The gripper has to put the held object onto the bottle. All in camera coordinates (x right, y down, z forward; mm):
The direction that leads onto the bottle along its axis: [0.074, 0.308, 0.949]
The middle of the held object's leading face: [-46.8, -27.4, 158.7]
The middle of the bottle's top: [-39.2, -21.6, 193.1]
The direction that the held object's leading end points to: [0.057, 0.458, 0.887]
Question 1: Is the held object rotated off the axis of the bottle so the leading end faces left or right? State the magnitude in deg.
1.0° left
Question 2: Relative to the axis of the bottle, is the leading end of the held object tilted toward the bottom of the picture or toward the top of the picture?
down
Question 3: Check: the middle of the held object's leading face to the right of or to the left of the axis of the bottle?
left
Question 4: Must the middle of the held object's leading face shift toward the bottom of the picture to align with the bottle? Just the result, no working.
no
